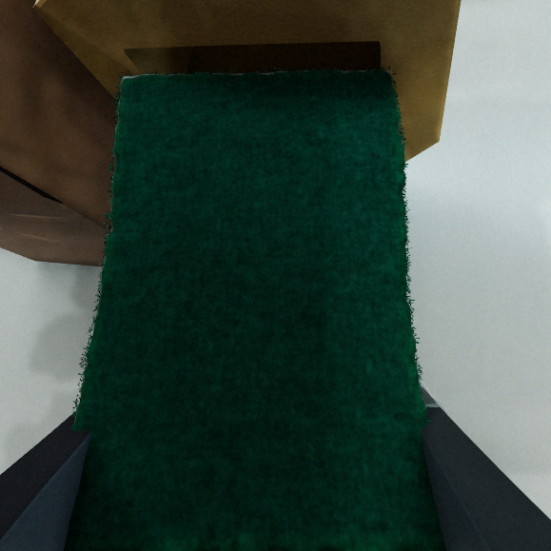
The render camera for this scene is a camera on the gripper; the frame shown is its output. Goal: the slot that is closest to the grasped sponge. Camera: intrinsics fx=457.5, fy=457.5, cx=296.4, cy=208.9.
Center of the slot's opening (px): (258,83)
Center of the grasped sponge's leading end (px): (261,100)
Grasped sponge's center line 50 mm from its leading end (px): (258,277)
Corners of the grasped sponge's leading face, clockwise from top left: (117,67), (394,61), (376,126), (155,131)
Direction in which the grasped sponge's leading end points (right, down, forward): [-0.01, -0.93, 0.37]
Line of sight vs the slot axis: 54 deg
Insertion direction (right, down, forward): [0.15, -0.92, 0.37]
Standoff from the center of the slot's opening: 0.0077 m
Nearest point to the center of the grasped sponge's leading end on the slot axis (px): (253,105)
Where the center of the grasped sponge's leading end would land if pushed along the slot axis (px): (266,77)
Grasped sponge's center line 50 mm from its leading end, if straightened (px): (224,274)
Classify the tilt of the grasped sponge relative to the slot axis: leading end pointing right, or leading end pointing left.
Left
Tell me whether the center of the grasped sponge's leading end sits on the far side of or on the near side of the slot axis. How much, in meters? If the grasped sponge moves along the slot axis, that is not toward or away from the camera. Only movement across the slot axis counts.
Near side, 0.0037 m
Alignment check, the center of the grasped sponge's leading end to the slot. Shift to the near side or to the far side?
Far side
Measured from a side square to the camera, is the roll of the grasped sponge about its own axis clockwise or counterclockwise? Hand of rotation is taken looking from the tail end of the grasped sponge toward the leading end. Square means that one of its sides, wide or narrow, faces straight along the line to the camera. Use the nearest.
Counterclockwise
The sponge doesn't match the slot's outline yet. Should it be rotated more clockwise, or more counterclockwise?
It should be rotated more counterclockwise.
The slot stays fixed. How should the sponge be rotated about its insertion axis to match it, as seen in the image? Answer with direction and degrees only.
counterclockwise 11 degrees
